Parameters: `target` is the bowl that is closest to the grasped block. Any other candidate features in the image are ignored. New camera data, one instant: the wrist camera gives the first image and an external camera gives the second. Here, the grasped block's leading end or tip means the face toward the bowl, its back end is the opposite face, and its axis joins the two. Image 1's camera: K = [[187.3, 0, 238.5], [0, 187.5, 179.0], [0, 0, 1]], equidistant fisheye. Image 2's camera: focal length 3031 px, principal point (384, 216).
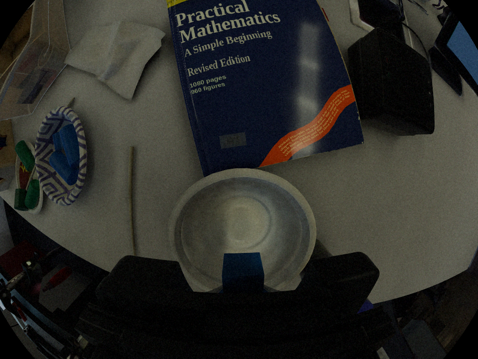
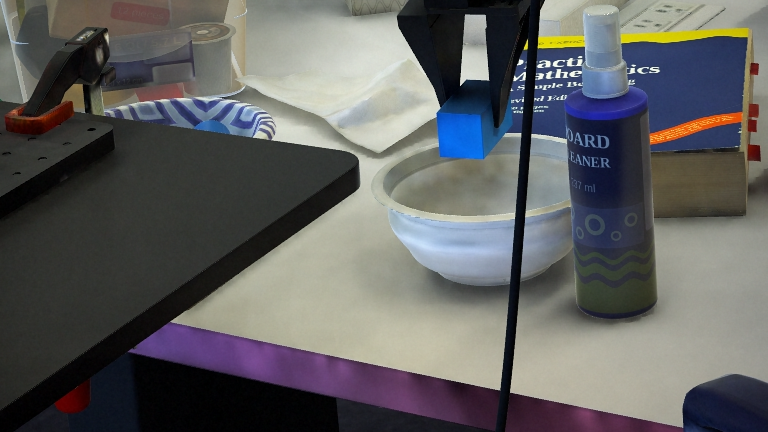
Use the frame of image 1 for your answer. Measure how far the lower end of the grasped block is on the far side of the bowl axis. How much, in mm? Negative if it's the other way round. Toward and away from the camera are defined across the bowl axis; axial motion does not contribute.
19

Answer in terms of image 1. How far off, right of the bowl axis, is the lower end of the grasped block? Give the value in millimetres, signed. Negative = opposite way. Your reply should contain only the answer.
-2

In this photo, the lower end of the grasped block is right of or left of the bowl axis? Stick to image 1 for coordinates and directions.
Left
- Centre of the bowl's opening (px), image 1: (242, 245)
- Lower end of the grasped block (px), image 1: (242, 279)
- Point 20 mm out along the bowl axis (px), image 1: (243, 256)
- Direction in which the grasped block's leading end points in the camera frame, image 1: [-0.02, -0.19, 0.98]
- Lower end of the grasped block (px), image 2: (476, 141)
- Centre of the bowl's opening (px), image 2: (490, 175)
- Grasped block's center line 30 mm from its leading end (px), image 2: (473, 96)
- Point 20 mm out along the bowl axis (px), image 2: (488, 146)
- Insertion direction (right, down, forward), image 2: [0.08, 0.93, 0.37]
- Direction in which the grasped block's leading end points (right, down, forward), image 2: [0.08, 0.92, 0.38]
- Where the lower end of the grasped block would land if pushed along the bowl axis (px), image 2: (479, 186)
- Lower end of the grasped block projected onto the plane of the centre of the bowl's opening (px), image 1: (241, 260)

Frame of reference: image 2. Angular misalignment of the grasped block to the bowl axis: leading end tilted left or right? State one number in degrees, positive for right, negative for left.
0.2
